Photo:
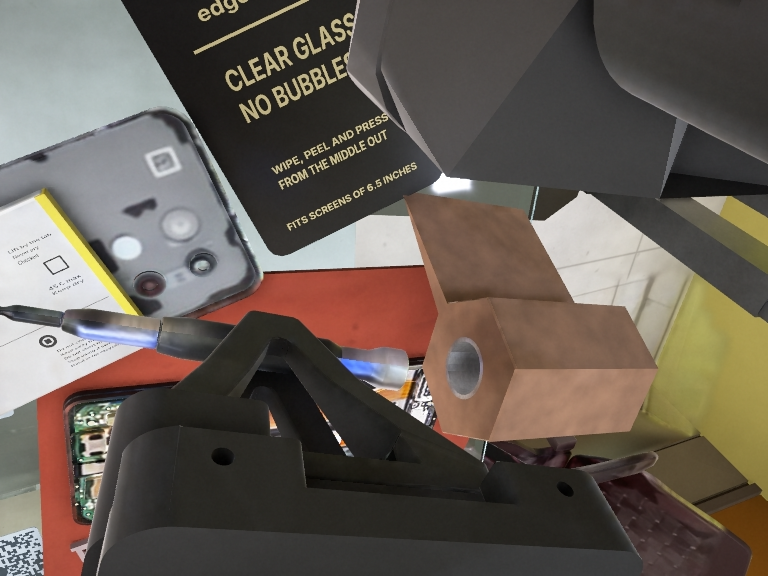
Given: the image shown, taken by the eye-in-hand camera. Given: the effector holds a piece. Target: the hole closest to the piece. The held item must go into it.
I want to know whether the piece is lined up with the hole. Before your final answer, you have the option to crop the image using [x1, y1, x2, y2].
[310, 280, 500, 470]
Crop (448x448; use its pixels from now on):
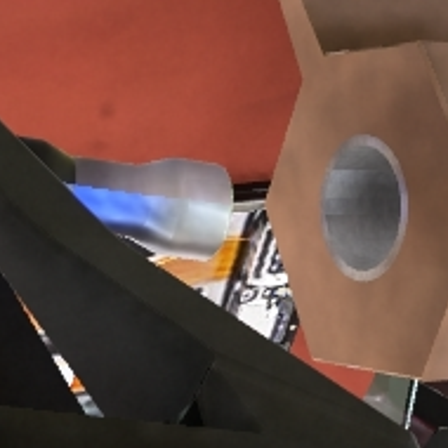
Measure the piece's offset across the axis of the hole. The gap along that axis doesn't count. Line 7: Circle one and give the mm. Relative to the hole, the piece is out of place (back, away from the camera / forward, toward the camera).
Back, away from the camera, 2 mm
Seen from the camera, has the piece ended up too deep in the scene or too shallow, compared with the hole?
Too deep
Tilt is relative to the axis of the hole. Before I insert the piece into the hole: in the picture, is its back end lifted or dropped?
Lifted
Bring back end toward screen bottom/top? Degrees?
Toward screen bottom, 8°
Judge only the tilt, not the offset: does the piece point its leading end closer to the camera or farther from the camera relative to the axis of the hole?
closer
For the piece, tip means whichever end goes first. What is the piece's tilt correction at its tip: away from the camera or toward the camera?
The tip needs 7° away from the camera.
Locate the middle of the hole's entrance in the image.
[361, 207]
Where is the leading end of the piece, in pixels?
[213, 212]
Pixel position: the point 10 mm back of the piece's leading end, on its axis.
[138, 201]
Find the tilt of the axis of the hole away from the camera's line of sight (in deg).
54
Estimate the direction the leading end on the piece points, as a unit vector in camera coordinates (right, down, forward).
[0.92, 0.18, 0.35]
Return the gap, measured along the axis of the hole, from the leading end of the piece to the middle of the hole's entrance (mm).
21
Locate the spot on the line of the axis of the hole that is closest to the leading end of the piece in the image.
[222, 207]
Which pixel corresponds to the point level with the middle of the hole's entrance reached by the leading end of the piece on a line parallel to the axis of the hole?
[351, 212]
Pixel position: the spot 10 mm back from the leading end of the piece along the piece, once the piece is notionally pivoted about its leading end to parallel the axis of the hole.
[142, 213]
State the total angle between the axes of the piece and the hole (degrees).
11
